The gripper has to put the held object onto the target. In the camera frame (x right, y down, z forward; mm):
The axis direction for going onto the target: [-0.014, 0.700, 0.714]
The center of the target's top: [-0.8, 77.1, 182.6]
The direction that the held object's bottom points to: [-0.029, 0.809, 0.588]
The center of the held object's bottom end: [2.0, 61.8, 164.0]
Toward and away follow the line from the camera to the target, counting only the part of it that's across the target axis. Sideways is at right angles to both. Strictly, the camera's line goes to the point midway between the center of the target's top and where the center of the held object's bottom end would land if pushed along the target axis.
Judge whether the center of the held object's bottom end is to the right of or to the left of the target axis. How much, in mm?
Right, 3 mm
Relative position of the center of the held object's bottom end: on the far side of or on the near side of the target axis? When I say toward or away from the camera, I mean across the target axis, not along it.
Near side
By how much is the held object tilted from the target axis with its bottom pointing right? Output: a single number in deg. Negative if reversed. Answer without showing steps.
0
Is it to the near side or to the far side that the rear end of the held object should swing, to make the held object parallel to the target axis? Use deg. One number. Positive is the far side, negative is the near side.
-10
